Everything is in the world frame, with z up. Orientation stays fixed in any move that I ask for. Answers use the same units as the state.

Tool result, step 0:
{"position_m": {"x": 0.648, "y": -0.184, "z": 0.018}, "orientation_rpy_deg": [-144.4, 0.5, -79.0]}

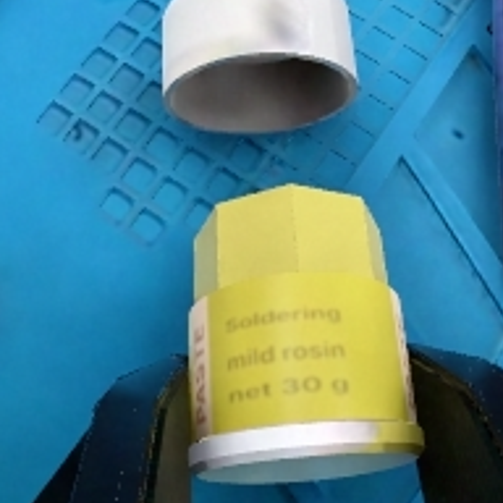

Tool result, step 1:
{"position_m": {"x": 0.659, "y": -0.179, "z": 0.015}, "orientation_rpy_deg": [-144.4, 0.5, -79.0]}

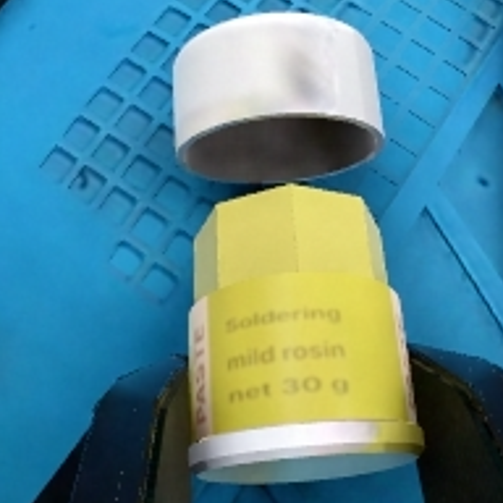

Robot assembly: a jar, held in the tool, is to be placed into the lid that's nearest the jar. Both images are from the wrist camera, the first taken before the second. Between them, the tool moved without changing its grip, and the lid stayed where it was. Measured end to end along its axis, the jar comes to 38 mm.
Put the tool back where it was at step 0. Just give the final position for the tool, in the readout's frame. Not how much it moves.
{"x": 0.648, "y": -0.184, "z": 0.018}
